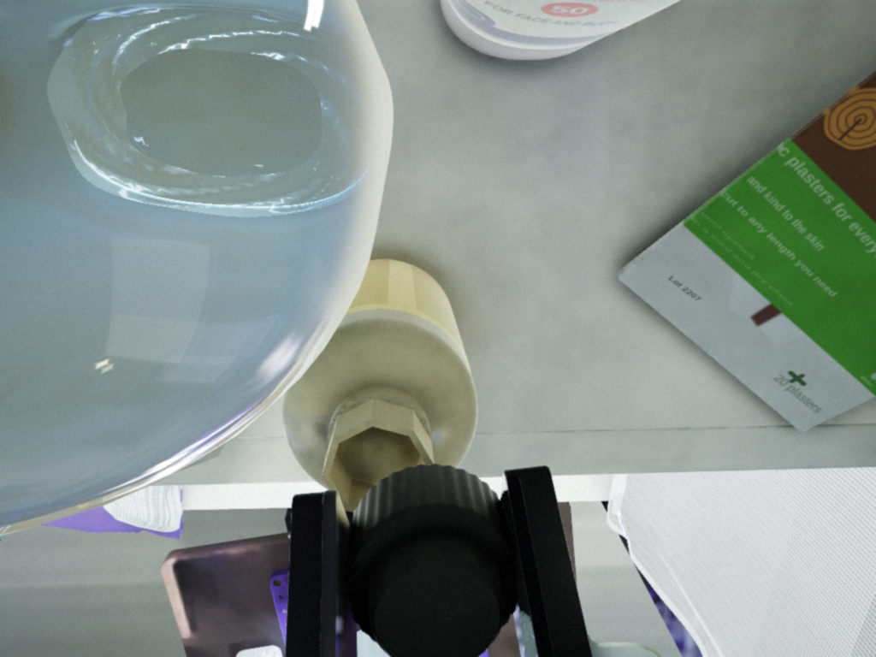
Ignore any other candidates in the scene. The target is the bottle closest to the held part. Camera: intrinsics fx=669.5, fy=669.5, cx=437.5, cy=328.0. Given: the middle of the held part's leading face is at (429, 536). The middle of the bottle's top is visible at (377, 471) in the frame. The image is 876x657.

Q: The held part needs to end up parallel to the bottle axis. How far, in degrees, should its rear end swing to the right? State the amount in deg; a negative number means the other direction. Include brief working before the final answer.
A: Leading end at (429, 536)
20 mm back along its center line: (436, 616)
If it were straight, that would be at (436, 620)
The difference has a component of 0.2 px to the right
At about 7.14 px/mm, that's 0.2 / 7.14 = 0.0 mm
Its rear end leans asin(0.0 / 20) = 0° that way
Answer: 0

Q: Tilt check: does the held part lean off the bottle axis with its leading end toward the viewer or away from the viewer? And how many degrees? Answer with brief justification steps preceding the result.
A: If it were straight, the held part would be seen about 34° from end-on
It's seen about 33° from end-on
Its rear end leans 34 - 33 = 1° toward the viewer, so its leading end points away from the viewer
Answer: 1° away
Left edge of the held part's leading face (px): (348, 538)
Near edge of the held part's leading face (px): (429, 462)
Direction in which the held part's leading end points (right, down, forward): [-0.06, -0.26, 0.96]
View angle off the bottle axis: 29°
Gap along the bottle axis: 21.1 mm
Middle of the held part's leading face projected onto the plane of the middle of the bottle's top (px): (424, 473)
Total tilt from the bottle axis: 2°
